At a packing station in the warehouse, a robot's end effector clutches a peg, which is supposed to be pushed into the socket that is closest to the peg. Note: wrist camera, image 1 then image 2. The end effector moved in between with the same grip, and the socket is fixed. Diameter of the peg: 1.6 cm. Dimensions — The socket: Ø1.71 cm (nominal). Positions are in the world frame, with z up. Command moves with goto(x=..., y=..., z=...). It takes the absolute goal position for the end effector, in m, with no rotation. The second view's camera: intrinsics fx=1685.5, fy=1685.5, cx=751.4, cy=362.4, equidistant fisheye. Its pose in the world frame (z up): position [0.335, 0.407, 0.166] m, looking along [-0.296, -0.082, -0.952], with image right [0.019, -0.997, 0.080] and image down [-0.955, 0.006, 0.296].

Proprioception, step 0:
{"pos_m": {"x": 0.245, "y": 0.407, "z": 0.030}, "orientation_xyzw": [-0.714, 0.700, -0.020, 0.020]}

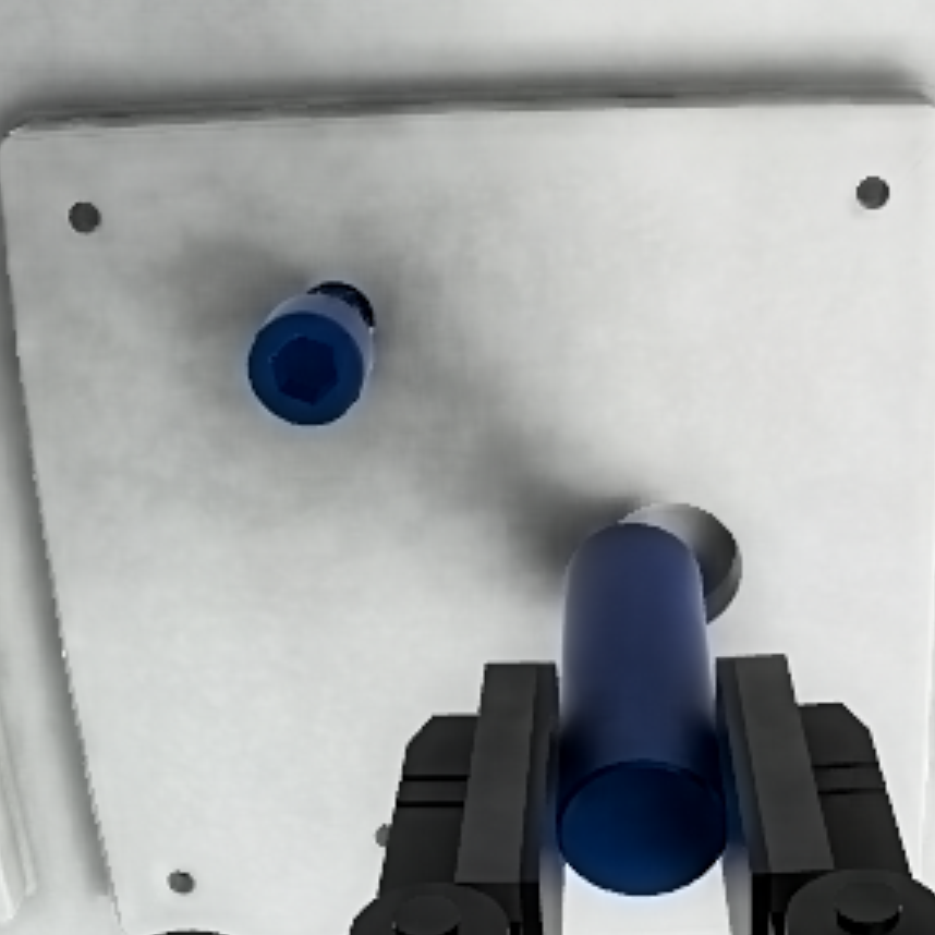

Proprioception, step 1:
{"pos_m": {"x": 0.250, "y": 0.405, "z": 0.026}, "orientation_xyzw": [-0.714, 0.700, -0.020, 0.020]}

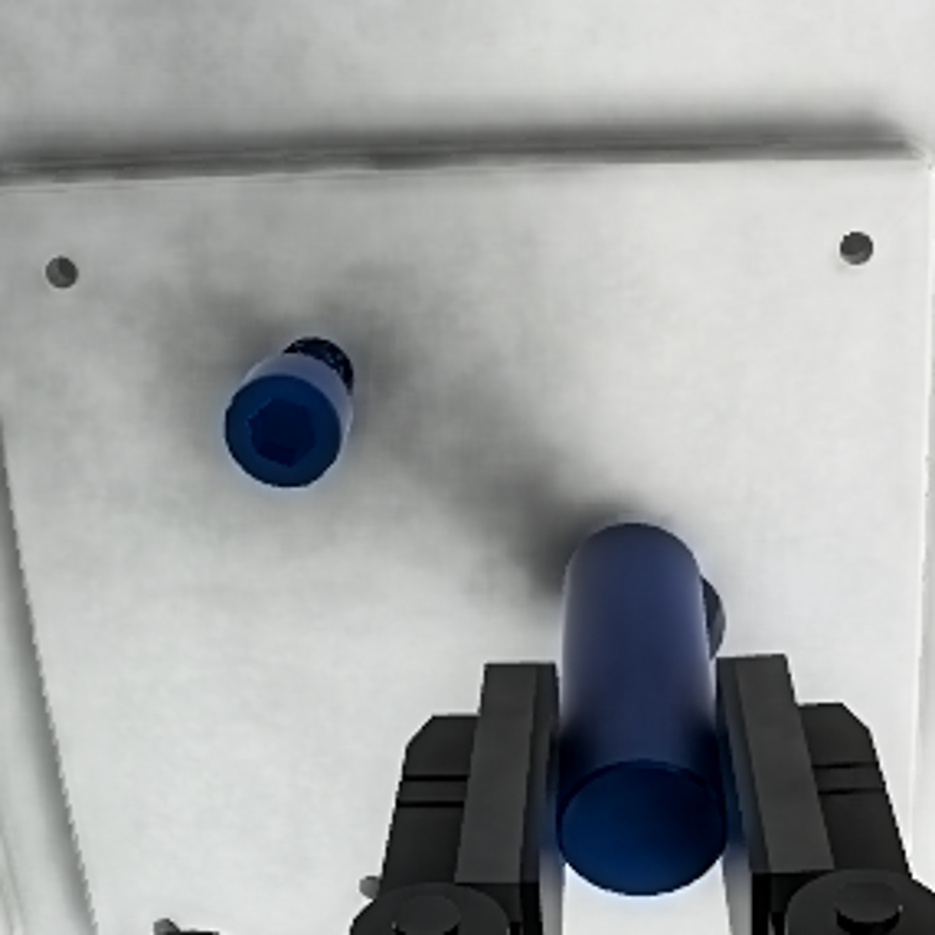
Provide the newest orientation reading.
[-0.714, 0.700, -0.020, 0.020]
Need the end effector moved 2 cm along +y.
goto(x=0.250, y=0.425, z=0.026)
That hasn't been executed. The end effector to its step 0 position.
goto(x=0.245, y=0.407, z=0.030)
